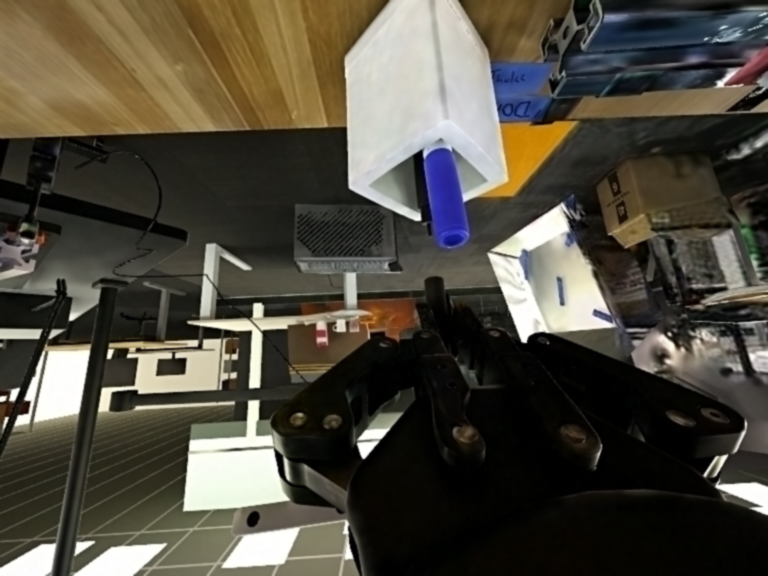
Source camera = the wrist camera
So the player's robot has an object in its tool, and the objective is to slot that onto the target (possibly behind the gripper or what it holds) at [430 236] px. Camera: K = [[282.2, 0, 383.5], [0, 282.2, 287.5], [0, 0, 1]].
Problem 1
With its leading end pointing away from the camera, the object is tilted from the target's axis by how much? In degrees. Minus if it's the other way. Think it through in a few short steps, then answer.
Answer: If it were straight, the object would be seen about 76° from end-on
It's seen about 66° from end-on
Its back end leans 76 - 66 = 10° toward the camera, so its leading end points away from the camera
So: 10
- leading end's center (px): x=433, y=280
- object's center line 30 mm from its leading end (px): x=438, y=325
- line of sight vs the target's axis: 68 degrees
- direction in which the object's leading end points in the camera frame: [-0.02, -0.92, 0.39]
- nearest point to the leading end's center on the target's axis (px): x=434, y=280
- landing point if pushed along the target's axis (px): x=429, y=236
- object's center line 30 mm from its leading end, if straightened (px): x=438, y=327
